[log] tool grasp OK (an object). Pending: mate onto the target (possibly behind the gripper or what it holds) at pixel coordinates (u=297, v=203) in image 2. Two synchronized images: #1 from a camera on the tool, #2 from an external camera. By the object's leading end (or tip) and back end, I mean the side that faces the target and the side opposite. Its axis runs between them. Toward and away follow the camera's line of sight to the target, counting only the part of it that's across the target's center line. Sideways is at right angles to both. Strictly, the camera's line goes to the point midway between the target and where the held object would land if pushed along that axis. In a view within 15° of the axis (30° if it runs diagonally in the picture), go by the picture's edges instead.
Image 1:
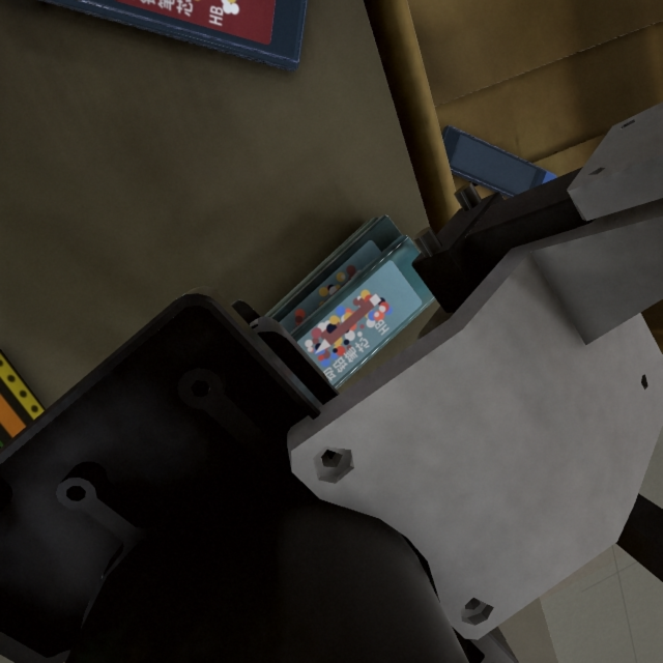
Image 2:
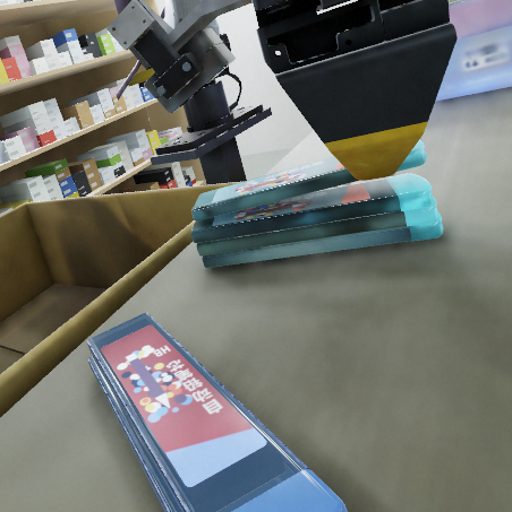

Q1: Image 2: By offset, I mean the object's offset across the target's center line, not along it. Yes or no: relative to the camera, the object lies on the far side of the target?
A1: Yes
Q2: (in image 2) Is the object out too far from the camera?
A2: Yes
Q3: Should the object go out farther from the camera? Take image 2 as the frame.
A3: No
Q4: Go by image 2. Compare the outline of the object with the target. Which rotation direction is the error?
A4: Clockwise
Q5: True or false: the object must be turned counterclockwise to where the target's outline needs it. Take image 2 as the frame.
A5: True
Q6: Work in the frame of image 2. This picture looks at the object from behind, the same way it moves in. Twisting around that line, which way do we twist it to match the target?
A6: Counterclockwise.
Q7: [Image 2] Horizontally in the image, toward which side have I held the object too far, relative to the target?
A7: The right.
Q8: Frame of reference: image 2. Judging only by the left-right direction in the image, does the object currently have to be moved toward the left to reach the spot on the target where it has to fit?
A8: Yes
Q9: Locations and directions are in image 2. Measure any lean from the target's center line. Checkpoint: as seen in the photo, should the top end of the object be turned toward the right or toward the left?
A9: right
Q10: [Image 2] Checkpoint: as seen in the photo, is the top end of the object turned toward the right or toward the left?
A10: left
